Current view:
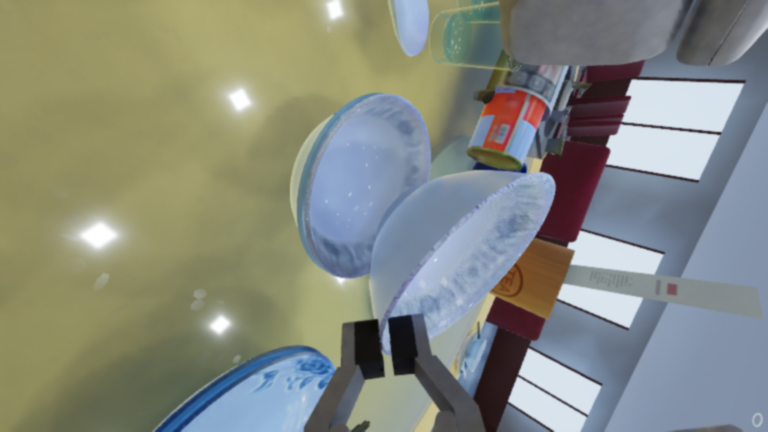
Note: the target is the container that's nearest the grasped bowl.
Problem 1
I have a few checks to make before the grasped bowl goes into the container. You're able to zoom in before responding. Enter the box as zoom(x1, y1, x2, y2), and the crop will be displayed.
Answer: zoom(160, 0, 570, 410)
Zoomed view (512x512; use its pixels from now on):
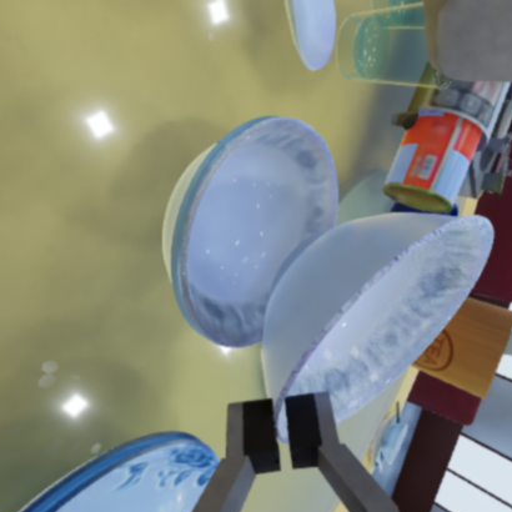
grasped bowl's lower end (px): (313, 272)
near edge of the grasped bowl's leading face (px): (283, 261)
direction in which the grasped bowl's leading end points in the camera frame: [-0.58, -0.59, 0.56]
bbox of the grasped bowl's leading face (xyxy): [270, 227, 353, 312]
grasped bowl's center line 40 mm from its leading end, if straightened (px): (395, 302)
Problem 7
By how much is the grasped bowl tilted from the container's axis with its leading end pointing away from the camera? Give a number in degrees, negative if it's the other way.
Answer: 5
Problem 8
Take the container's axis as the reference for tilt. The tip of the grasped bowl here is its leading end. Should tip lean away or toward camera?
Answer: toward
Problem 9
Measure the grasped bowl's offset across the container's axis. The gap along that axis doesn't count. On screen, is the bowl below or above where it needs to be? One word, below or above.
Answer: below
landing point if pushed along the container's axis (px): (275, 258)
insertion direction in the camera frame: [-0.78, -0.30, 0.54]
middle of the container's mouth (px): (277, 241)
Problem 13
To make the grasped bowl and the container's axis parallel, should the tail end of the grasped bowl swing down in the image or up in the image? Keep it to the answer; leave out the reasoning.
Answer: up
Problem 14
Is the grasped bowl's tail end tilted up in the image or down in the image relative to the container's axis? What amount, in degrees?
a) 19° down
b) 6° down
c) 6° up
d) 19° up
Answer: a
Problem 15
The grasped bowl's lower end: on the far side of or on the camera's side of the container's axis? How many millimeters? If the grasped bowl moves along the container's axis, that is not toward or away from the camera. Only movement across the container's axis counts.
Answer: far side, 3 mm
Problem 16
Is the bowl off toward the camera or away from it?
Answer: away
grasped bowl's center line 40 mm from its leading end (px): (376, 330)
